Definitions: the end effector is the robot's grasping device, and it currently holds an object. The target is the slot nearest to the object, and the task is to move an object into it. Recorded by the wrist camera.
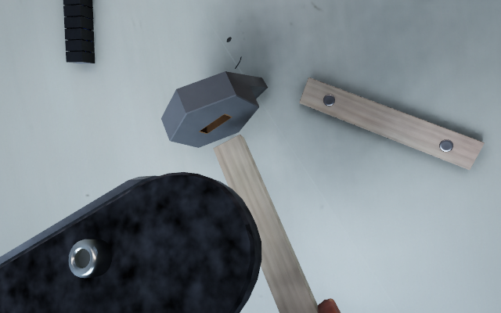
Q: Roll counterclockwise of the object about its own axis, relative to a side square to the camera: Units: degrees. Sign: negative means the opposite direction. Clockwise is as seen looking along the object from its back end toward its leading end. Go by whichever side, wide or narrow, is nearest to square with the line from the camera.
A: 13

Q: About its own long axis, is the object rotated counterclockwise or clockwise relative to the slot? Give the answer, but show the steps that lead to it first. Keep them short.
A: Across its leading end, its midline runs from (215, 149) to (242, 135)
Matched to the slot, that would run from (216, 150) to (240, 134)
So it's rolled about 11° clockwise
=> clockwise

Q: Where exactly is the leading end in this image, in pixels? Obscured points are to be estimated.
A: (228, 142)

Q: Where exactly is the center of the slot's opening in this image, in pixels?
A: (215, 124)

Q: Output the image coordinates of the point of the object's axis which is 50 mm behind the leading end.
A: (264, 226)

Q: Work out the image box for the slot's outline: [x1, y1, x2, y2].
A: [199, 114, 231, 133]

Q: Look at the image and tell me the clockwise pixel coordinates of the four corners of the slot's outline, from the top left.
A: (199, 131), (224, 114), (231, 117), (207, 133)

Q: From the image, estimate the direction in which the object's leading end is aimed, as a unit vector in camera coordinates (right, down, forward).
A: [-0.38, -0.87, 0.32]

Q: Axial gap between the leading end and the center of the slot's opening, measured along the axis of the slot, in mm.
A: 14.8 mm

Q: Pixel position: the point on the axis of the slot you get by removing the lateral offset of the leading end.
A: (225, 146)

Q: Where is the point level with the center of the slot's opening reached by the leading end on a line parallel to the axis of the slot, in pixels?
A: (218, 120)

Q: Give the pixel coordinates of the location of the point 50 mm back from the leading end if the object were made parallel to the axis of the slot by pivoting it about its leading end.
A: (264, 225)
